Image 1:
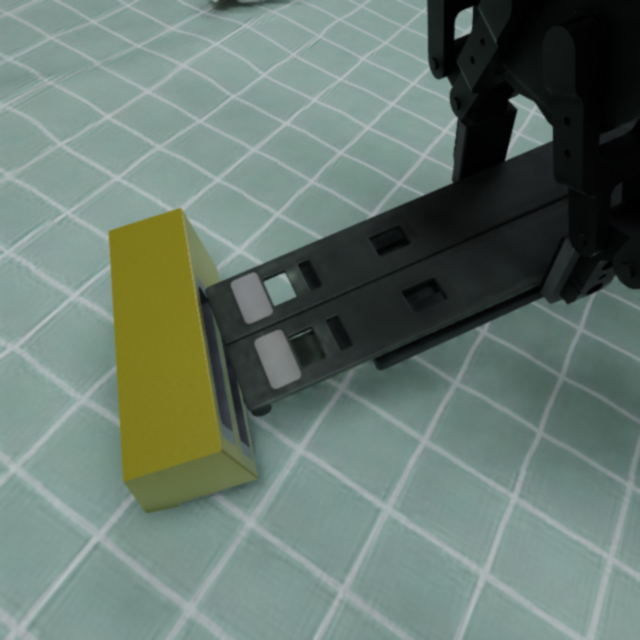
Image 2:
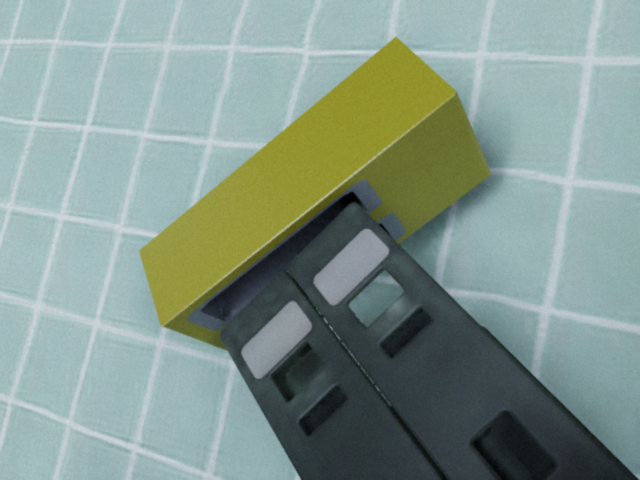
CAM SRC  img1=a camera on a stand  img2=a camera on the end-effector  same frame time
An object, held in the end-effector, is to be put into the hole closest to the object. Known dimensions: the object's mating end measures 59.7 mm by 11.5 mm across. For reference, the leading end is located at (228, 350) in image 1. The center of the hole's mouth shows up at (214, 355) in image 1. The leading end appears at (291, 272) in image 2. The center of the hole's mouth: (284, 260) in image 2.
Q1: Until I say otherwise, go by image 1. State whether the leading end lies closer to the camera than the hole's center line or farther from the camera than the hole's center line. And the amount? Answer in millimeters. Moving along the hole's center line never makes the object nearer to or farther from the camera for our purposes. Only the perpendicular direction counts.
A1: Farther, 0.4 mm
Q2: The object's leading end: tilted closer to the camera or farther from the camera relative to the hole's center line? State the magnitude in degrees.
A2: Closer, 5 degrees
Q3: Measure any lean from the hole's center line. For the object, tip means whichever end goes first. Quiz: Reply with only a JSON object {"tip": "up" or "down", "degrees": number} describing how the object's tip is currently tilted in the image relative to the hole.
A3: {"tip": "down", "degrees": 6}
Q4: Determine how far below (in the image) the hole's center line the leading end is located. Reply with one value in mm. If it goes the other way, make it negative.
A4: -0.2
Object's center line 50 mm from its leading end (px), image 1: (341, 301)
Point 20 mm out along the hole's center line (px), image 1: (262, 340)
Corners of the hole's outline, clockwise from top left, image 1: (197, 284), (209, 301), (233, 433), (221, 422)
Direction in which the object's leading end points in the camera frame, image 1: [-0.91, 0.40, -0.08]
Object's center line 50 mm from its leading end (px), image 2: (387, 397)
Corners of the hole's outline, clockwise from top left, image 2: (198, 310), (351, 189), (369, 210), (225, 322)
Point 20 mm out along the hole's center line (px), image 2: (308, 307)
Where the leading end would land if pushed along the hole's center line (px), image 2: (285, 259)
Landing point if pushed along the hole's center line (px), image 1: (214, 354)
